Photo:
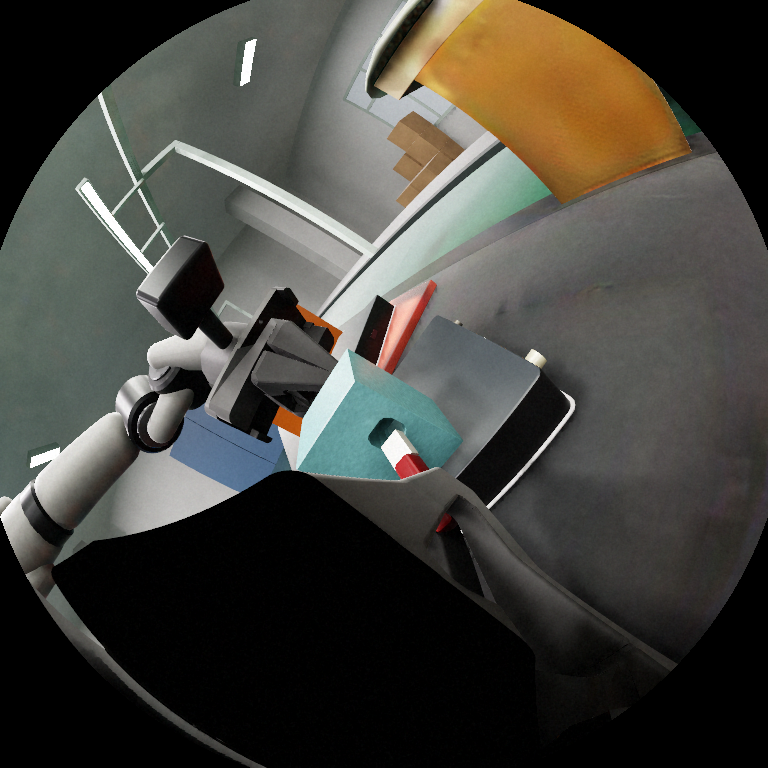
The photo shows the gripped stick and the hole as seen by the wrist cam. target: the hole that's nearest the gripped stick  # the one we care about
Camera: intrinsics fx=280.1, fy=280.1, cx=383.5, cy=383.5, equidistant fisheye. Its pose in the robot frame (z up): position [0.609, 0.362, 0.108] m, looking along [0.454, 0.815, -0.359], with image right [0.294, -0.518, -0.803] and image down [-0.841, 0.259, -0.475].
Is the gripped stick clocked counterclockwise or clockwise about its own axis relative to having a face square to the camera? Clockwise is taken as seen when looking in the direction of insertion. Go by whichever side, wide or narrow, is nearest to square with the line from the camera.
Counterclockwise
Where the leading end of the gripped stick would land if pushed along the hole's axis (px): (388, 432)
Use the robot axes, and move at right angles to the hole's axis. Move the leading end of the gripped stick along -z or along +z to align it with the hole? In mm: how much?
0 mm
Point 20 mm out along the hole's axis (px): (401, 473)
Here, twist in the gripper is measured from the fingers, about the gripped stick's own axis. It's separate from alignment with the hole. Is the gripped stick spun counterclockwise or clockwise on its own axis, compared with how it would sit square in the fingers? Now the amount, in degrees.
Clockwise, 0.1°
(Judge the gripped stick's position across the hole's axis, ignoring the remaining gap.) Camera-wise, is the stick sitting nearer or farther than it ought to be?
nearer
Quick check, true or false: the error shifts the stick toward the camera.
True
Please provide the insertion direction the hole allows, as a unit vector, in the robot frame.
[0.68, 0.73, 0.00]
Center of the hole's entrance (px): (387, 434)
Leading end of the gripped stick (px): (391, 439)
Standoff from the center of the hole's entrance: 4 mm
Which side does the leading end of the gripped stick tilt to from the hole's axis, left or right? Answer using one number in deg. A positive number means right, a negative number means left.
-11.2
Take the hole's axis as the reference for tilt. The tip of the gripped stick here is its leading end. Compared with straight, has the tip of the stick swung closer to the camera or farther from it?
closer
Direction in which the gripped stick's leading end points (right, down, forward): [-0.43, -0.53, 0.73]
